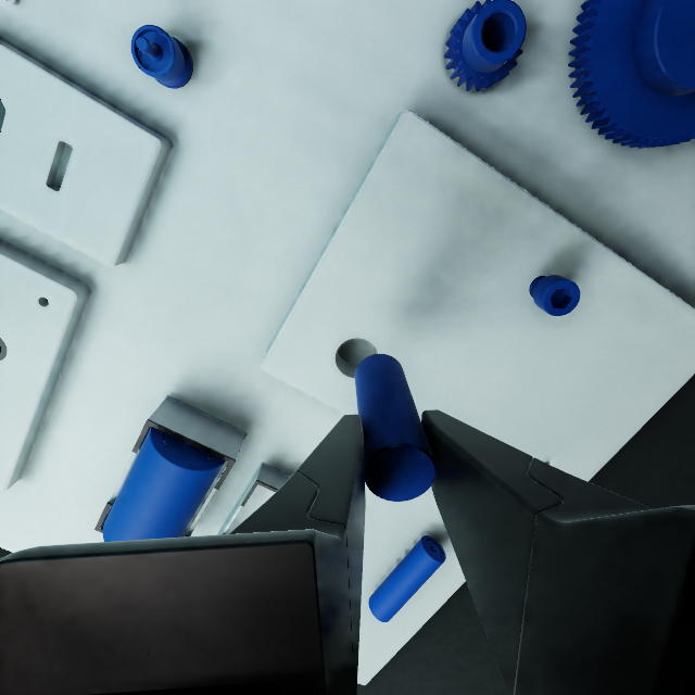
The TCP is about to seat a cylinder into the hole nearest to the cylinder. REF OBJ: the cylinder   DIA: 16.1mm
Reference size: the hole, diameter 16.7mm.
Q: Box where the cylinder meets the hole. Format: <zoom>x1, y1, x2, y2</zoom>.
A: <zoom>220, 270, 490, 540</zoom>
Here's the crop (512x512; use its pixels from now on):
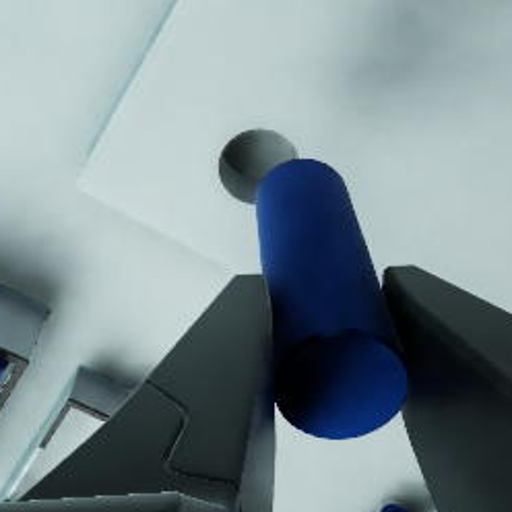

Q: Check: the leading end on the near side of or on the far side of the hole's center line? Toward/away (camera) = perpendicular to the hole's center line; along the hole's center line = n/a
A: Near side

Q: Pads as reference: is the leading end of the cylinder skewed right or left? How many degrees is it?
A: 1 degree right

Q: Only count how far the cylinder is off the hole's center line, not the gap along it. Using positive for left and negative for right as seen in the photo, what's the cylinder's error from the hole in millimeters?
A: -7.1 mm

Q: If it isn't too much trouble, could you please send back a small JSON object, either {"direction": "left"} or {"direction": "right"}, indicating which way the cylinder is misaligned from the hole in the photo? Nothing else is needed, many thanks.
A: {"direction": "right"}

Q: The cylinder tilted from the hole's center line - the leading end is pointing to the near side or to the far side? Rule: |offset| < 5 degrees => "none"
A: none
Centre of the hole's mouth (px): (259, 167)
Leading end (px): (301, 199)
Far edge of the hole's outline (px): (264, 204)
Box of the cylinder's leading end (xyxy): [254, 157, 347, 240]
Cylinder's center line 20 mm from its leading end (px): (314, 259)
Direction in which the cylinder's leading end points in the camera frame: [-0.03, -0.38, 0.92]
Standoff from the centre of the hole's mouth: 25.3 mm
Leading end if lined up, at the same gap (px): (262, 224)
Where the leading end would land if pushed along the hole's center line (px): (292, 146)
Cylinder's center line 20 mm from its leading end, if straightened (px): (310, 257)
